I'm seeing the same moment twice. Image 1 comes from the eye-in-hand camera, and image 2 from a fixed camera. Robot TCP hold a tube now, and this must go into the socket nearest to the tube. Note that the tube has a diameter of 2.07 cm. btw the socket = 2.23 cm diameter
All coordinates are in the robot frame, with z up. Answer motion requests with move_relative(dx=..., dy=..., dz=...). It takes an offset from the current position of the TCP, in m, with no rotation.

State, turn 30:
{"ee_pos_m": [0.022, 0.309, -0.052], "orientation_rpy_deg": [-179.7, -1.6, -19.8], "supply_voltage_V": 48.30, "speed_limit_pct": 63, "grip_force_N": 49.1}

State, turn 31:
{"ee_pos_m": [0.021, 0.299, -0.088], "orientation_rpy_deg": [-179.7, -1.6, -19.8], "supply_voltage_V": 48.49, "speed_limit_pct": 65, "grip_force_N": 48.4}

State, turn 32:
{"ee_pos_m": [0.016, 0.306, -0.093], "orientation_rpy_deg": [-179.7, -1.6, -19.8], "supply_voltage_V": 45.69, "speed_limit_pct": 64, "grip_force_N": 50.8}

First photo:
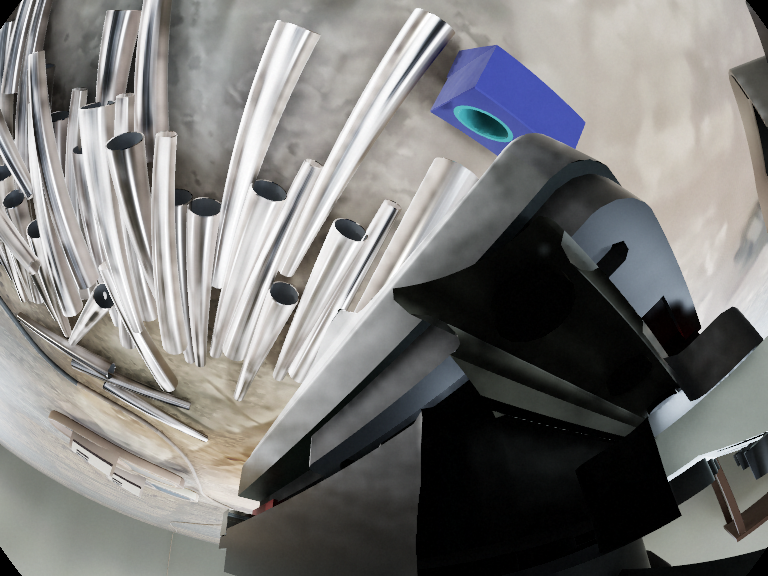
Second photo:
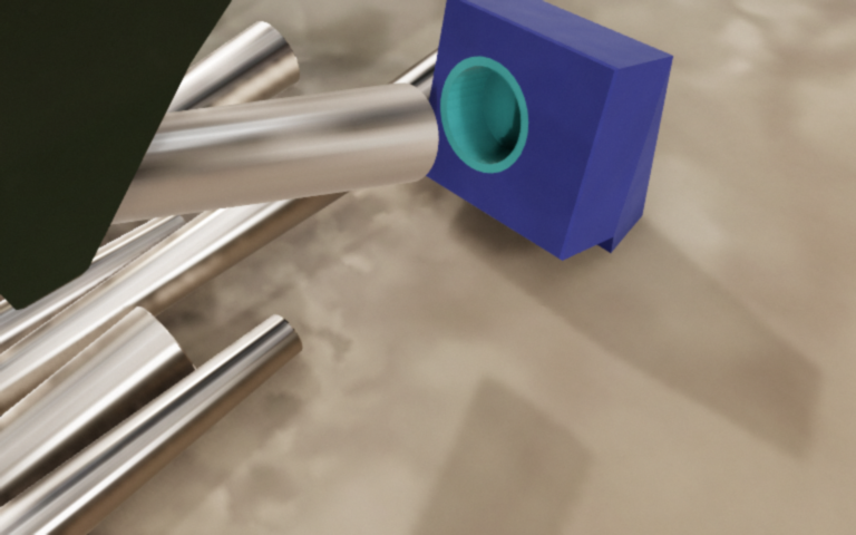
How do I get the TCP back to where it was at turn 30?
move_relative(dx=0.006, dy=0.003, dz=0.041)
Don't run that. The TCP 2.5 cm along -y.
move_relative(dx=0.000, dy=-0.025, dz=0.000)
